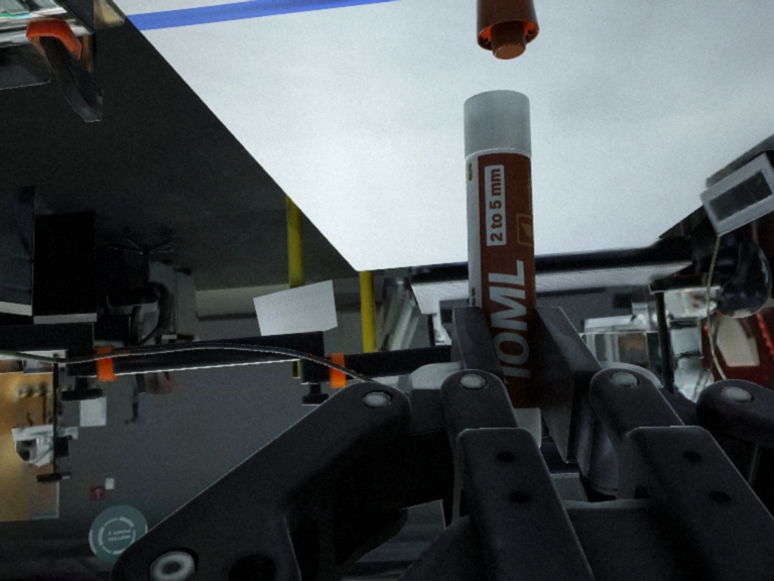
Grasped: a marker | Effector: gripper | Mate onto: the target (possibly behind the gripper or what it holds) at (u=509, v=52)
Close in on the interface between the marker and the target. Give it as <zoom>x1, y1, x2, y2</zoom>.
<zoom>330, 0, 630, 300</zoom>
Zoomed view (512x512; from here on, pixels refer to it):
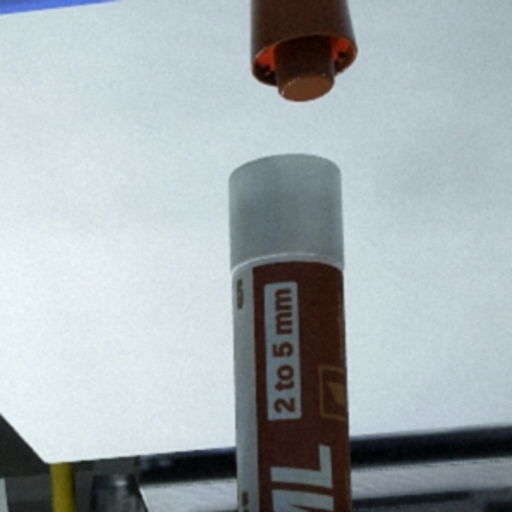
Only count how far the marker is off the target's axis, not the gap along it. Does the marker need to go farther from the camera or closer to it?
Farther from the camera, by 20.0 mm.
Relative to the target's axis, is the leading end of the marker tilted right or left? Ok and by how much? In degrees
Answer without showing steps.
right, 3.7 degrees
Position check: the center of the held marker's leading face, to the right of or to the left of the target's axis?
left
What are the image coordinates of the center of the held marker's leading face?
(284, 176)
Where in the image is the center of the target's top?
(306, 90)
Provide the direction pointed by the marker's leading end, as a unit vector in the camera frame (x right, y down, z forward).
[-0.01, -0.99, 0.13]
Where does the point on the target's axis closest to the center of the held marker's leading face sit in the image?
(319, 217)
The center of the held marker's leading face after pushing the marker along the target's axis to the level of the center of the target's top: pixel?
(270, 37)
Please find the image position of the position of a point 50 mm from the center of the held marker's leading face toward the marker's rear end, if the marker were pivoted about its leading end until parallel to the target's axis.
(315, 486)
